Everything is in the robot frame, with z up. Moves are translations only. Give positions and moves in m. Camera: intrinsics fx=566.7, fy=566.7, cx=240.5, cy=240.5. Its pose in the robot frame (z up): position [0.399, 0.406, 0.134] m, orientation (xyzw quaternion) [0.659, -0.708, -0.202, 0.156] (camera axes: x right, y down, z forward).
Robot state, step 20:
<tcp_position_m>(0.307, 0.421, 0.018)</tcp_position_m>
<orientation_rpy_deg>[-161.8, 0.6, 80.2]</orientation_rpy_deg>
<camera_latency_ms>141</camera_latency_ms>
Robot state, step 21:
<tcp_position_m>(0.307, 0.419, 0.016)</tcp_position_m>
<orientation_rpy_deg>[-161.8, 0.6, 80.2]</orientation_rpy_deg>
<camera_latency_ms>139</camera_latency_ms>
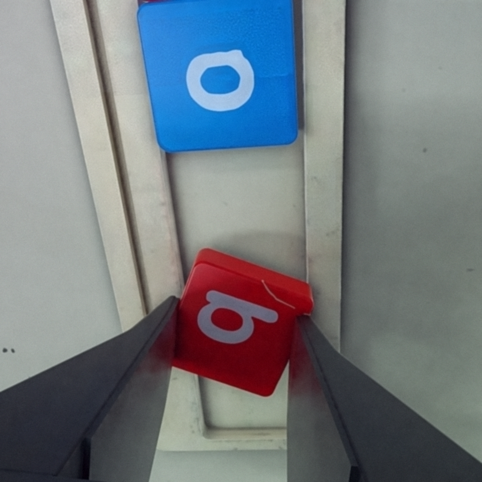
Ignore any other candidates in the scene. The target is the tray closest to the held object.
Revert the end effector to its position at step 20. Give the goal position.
(0.307, 0.421, 0.018)

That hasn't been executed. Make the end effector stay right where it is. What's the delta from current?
(0.000, 0.000, 0.000)

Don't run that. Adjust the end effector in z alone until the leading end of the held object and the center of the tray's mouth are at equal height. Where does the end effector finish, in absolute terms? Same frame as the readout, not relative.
(0.307, 0.419, 0.013)
